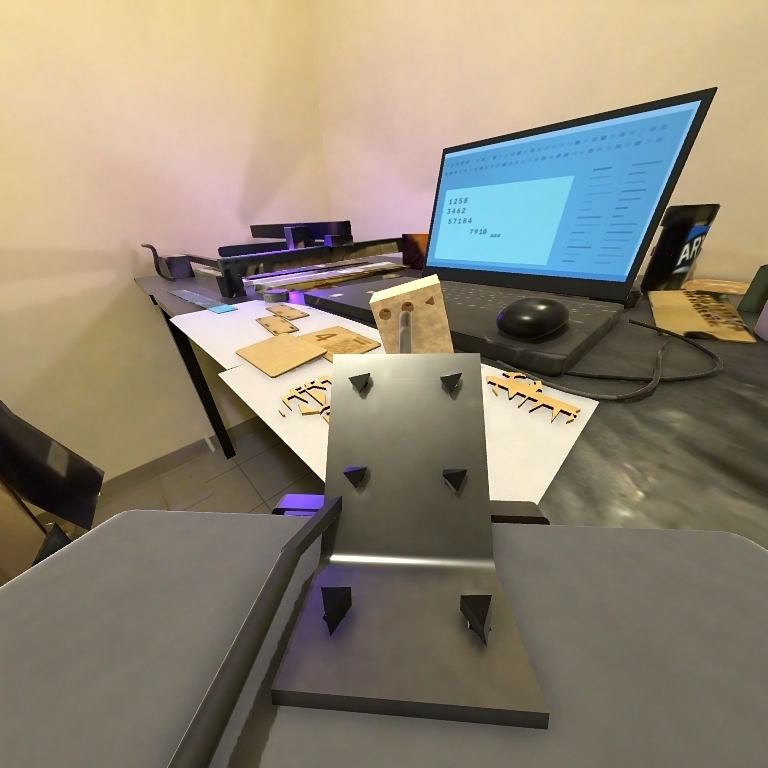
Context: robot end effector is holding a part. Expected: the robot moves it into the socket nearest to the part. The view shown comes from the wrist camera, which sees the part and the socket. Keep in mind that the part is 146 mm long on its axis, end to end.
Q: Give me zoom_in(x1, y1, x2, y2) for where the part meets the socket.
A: zoom_in(340, 270, 440, 370)
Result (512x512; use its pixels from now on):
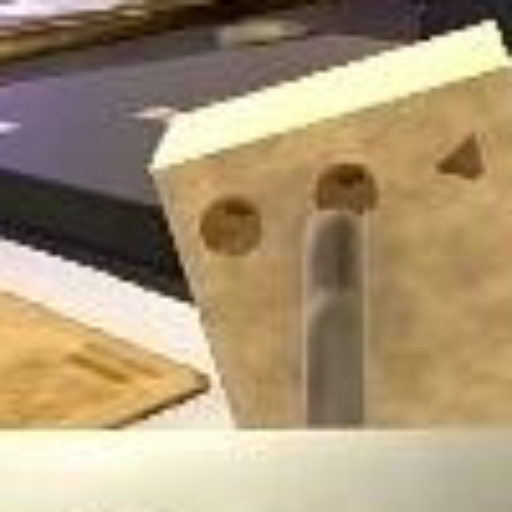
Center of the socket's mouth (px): (346, 195)
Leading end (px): (335, 229)
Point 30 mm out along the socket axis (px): (344, 261)
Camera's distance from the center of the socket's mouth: 21.2 cm
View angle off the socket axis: 15.4°
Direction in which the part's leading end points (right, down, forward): [0.04, -0.86, 0.51]
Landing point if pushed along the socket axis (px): (336, 202)
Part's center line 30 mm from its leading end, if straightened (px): (332, 305)

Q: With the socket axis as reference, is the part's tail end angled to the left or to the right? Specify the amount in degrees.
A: Right, 1.5°

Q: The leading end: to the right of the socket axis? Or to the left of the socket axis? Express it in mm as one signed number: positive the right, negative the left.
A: -1.3

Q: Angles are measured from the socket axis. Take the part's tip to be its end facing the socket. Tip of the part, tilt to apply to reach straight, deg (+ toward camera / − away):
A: -29.1°

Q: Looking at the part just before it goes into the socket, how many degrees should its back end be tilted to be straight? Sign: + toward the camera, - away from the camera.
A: +29.1°

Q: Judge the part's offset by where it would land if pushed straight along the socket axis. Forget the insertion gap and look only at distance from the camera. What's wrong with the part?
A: Too far from the camera.

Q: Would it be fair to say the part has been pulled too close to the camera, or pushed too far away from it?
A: pushed
